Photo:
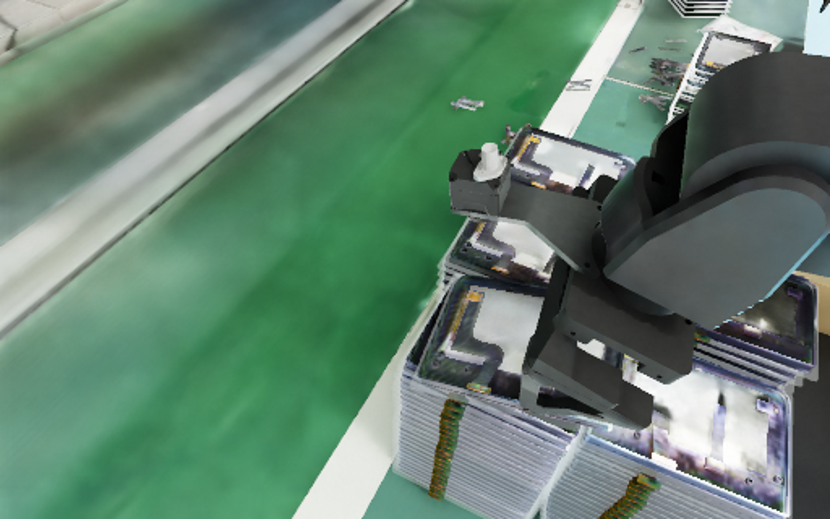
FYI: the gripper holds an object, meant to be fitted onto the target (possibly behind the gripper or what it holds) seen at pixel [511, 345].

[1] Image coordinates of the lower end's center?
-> (526, 346)
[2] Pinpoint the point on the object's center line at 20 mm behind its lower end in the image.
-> (525, 328)
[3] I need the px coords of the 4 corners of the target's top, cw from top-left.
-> (458, 271), (613, 331), (577, 439), (403, 360)
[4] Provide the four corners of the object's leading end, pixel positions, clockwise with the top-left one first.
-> (456, 273), (639, 306), (619, 443), (408, 388)
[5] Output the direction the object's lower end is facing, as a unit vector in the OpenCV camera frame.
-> [0.16, 0.67, 0.72]
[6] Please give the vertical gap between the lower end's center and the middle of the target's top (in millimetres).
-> 17.7 mm
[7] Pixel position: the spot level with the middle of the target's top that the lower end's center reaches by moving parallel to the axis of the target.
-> (522, 360)
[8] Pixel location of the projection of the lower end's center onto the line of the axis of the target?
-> (514, 331)
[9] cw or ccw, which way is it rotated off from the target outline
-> ccw
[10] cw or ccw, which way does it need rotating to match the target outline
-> cw
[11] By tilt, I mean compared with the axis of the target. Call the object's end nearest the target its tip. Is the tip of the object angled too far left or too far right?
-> Too far right
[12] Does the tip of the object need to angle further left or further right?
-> Further left
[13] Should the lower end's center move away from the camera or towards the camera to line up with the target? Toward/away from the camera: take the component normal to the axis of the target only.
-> away
